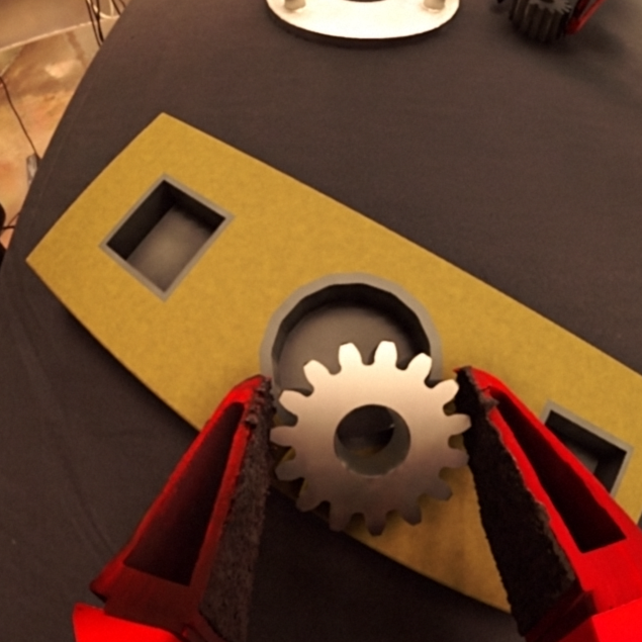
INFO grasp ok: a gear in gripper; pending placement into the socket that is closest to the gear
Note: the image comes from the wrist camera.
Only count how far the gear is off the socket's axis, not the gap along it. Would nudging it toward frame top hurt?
No
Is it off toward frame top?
No
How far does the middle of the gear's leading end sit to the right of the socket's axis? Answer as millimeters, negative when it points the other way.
3.2
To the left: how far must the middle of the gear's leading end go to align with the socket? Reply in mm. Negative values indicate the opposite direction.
3.2
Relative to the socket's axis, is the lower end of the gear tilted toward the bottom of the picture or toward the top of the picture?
up
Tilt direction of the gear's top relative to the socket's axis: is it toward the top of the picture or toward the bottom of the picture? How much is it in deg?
9° down
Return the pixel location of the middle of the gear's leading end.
[365, 427]
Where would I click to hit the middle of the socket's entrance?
[351, 357]
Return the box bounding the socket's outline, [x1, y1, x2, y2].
[272, 282, 430, 436]
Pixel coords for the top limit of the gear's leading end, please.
[364, 347]
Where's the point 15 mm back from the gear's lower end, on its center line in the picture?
[369, 434]
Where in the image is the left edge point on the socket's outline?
[270, 357]
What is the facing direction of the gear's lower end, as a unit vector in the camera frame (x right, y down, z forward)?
[0.03, 0.31, 0.95]
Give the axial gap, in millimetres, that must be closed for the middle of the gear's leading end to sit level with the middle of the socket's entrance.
Can't tell exactly from nearly end-on: probably 1 to 14 mm. A look from the side would settle it.
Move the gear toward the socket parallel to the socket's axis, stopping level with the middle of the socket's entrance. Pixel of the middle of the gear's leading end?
[364, 428]
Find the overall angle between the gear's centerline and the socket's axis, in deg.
9
